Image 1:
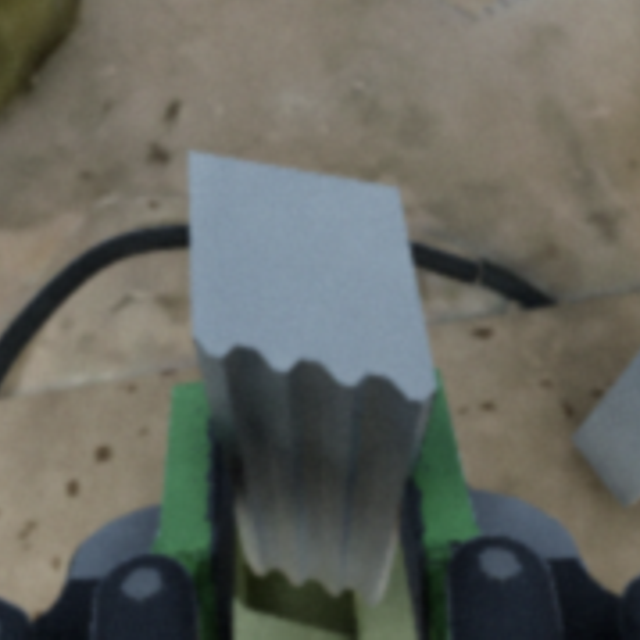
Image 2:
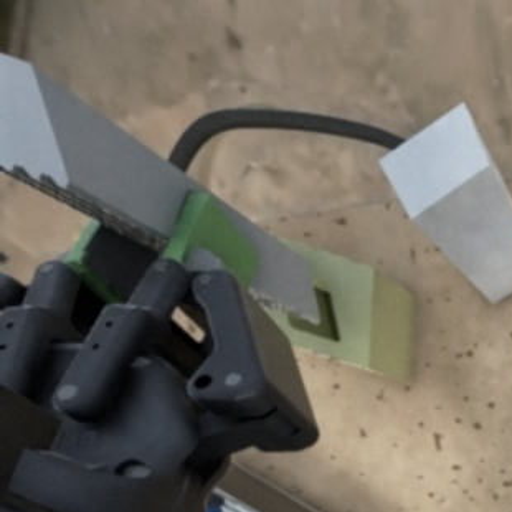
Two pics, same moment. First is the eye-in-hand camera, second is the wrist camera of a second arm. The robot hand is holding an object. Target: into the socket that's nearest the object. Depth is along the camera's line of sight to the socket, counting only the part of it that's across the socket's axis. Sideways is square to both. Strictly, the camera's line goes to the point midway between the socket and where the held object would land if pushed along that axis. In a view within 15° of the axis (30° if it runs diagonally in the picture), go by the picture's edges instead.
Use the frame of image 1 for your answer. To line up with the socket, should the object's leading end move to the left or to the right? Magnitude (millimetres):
left, 3.7 mm
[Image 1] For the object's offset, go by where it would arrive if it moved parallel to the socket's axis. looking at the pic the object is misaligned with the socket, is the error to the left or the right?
to the right
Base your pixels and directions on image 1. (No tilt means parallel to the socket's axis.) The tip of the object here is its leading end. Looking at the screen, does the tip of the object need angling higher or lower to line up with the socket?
Higher
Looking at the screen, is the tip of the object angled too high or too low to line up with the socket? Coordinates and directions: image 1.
Too low
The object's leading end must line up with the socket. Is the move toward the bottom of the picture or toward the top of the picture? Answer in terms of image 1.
down
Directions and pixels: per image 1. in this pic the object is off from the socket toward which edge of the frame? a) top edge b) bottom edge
a
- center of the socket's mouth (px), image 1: (292, 548)
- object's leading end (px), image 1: (306, 515)
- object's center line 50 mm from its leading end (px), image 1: (303, 433)
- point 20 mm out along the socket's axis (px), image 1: (289, 531)
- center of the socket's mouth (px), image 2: (307, 304)
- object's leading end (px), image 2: (287, 285)
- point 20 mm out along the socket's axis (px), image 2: (281, 292)
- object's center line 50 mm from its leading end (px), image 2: (196, 230)
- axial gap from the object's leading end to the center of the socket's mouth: 19.5 mm
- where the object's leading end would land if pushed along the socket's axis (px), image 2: (313, 298)
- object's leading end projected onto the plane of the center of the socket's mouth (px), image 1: (307, 532)
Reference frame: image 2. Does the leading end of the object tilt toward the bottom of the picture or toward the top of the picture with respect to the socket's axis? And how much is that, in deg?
down, 4°
